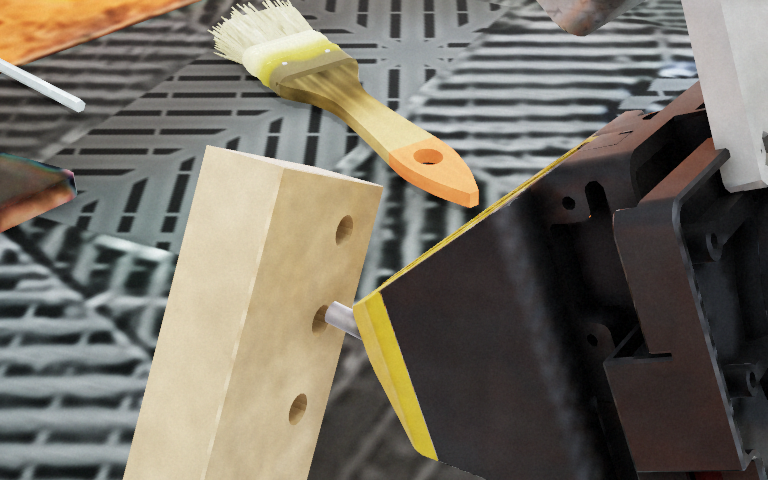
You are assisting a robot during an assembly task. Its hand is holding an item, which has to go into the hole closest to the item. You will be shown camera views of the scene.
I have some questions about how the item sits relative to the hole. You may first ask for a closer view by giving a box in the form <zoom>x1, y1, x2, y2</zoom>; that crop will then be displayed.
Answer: <zoom>290, 250, 400, 360</zoom>
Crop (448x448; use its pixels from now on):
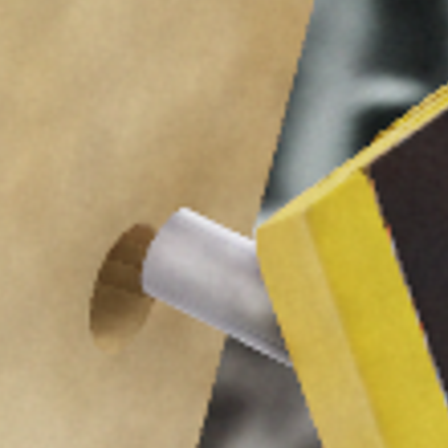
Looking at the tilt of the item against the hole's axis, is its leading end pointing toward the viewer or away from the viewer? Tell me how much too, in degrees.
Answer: toward, 4°
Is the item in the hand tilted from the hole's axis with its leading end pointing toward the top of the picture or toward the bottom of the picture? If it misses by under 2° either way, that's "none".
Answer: up
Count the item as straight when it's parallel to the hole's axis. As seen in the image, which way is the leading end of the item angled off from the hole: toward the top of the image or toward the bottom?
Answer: top
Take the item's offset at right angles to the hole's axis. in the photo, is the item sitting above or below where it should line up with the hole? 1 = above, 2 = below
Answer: 1
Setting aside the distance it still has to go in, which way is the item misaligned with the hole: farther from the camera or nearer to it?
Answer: Nearer
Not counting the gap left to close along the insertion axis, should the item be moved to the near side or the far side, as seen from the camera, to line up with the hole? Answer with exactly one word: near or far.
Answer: far
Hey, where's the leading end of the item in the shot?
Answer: (167, 251)
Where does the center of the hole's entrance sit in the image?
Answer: (126, 288)
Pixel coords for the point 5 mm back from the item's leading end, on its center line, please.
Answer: (241, 288)
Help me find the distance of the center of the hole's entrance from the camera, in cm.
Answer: 29.1 cm
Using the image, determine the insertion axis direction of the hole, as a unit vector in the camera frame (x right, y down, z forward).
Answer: [-0.86, -0.26, 0.44]
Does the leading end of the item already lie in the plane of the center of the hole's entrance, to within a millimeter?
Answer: no
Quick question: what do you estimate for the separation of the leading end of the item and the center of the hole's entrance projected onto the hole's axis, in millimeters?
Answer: 4 mm
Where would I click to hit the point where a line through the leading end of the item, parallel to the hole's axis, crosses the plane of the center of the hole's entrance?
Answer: (101, 229)
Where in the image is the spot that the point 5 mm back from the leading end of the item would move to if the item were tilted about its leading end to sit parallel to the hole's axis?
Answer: (243, 277)
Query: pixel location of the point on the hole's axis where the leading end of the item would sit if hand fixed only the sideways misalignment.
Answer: (191, 311)
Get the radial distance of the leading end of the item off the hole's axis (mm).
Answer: 6 mm
